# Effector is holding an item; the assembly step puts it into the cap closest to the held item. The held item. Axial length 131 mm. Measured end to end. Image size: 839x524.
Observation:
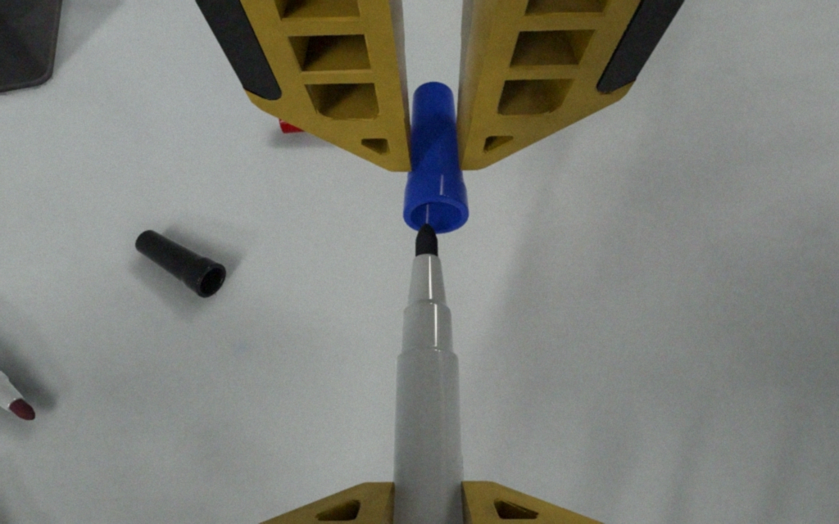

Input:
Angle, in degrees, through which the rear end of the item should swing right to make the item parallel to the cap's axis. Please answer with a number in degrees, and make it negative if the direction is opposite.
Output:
0

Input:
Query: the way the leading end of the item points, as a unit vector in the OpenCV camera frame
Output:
[0.00, -0.87, 0.49]

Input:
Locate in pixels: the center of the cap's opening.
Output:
x=436, y=217

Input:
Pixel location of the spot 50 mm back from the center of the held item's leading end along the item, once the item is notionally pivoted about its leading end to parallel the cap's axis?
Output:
x=429, y=480

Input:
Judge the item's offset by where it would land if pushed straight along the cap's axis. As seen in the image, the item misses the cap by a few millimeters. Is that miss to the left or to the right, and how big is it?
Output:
To the left, 2 mm

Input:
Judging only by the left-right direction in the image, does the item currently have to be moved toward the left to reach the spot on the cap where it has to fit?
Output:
No

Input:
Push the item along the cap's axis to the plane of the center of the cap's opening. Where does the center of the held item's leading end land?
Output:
x=426, y=216

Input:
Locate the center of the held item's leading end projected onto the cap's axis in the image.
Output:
x=436, y=225

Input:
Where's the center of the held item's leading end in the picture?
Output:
x=426, y=224
